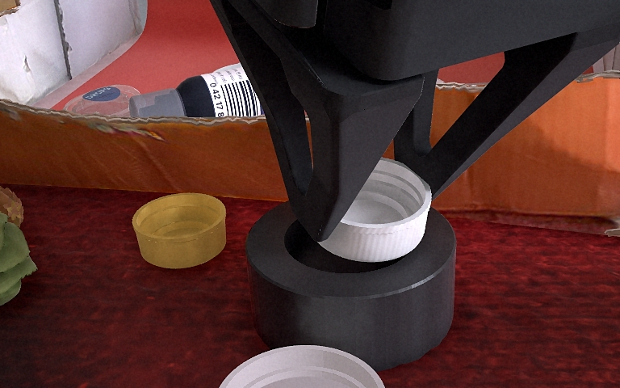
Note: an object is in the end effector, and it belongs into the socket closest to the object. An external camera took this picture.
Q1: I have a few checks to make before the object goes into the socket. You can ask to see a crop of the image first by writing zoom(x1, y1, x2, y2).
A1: zoom(210, 68, 530, 388)
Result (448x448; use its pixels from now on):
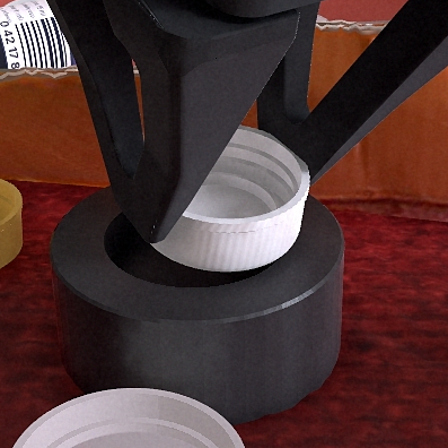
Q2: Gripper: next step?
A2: Tilt the object's upper end 5 degrees to the left and 7 degrees further from the camera, pivoting on its bottom. Move the object 4.8 mm to the left. Then slide it straight in.
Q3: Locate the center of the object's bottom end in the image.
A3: (218, 223)
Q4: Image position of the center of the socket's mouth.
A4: (195, 235)
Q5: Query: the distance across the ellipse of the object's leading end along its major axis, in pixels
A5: 160 px
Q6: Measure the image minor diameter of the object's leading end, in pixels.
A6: 99 px
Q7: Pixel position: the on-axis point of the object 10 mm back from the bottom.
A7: (221, 184)
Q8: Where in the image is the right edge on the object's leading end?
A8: (298, 227)
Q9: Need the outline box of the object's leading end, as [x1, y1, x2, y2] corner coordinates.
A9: [138, 177, 298, 275]
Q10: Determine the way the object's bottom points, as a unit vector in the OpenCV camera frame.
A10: [-0.03, 0.81, 0.58]
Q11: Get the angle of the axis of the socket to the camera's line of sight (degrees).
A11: 59 degrees
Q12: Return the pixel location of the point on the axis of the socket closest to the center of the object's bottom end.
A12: (195, 223)
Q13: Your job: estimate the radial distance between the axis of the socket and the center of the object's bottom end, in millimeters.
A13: 4.8 mm
